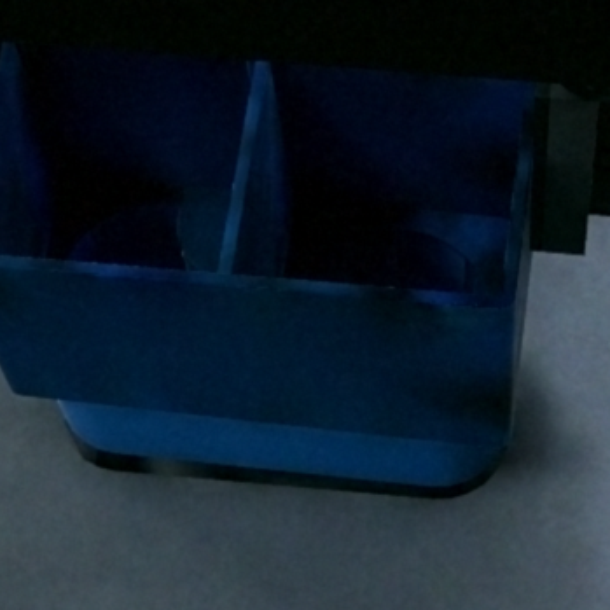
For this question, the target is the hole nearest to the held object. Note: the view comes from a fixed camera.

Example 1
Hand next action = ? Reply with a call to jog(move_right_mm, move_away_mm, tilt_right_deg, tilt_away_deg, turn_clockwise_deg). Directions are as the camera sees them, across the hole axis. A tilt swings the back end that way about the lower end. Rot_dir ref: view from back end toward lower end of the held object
jog(-0.2, -0.3, -2, 3, 0)

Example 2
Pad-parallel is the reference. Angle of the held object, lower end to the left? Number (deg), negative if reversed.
0

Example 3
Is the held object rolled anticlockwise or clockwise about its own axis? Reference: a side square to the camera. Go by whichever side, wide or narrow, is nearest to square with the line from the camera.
Clockwise
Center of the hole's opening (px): (306, 281)
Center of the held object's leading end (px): (303, 265)
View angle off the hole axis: 30°
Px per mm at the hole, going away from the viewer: 6.3
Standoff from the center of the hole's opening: 3.9 mm
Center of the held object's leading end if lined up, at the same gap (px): (302, 267)
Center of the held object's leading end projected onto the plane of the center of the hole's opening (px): (307, 279)
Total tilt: 4°
